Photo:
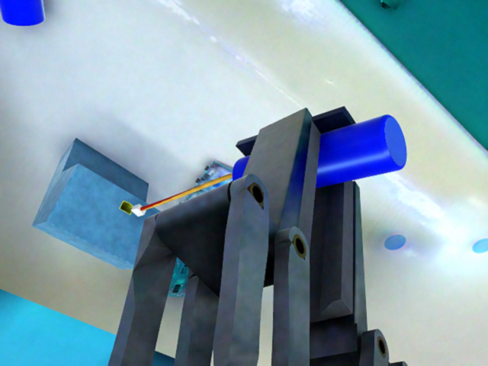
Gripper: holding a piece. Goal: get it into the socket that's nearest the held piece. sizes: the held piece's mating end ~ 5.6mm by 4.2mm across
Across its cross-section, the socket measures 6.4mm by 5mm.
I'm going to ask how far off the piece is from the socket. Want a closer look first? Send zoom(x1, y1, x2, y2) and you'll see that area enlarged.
zoom(80, 170, 180, 270)
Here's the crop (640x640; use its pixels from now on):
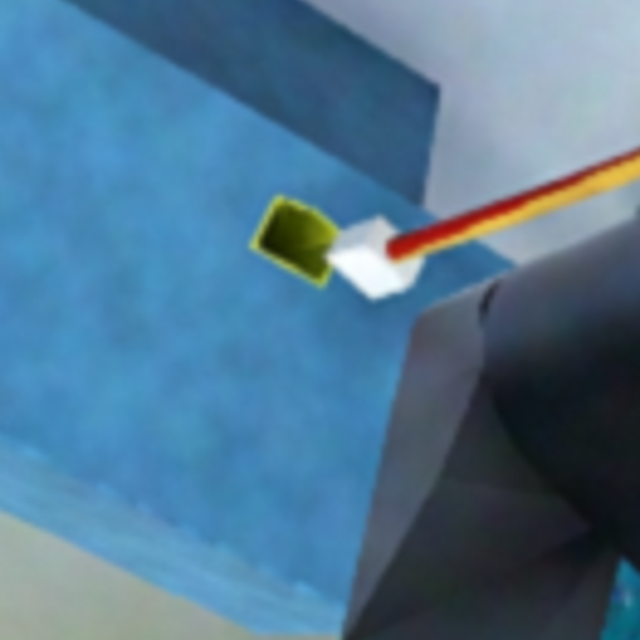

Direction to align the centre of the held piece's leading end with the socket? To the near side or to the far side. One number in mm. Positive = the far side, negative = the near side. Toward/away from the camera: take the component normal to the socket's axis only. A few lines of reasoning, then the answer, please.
Leading end at [356, 263], socket at [300, 238]
Gap along the axis ≈ 5.5 mm
Pushed straight in, it lands at [327, 269]
Its miss has a component of 19.2 px to the far side
Scale that way ≈ 11.04 px/mm
Offset = 19.2 / 11.04 = 1.7 mm
Answer: -1.7

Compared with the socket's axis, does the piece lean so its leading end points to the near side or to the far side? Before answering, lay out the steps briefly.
If it were straight, the piece would be seen about 26° from end-on
It's seen about 37° from end-on
Its tail end leans 37 - 26 = 11° to the far side, so its leading end points to the near side
Answer: Near side

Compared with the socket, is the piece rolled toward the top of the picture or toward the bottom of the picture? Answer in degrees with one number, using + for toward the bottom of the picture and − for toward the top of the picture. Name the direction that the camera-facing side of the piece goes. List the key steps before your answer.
Across its leading end, its midline runs from [333, 241] to [379, 284]
Matched to the socket, that would run from [330, 246] to [381, 279]
So it's rolled about 10° toward the top of the picture
Answer: -10

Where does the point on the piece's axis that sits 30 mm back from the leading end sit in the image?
[592, 202]

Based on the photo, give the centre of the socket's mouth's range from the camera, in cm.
26.0 cm
